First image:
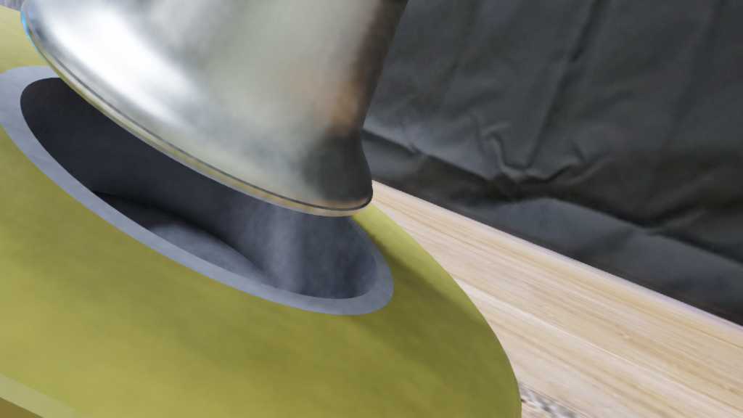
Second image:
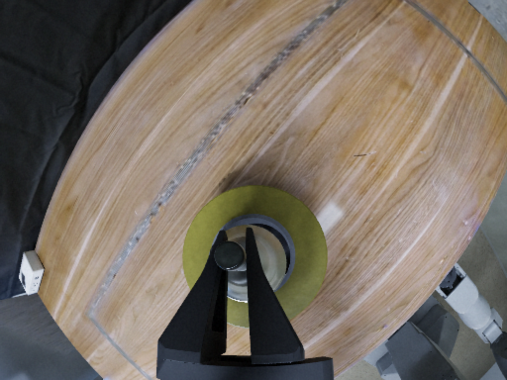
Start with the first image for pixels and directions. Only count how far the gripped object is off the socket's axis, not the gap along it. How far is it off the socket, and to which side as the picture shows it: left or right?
8.7 mm to the left
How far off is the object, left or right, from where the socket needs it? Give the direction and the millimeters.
8.7 mm left
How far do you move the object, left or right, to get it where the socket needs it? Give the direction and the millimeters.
8.7 mm right
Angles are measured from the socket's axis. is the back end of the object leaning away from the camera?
no
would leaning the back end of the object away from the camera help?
yes
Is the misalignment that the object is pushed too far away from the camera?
Yes
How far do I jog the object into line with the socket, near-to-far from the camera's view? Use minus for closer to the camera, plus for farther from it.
-2.6 mm
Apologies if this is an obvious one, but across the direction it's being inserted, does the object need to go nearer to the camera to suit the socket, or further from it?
nearer
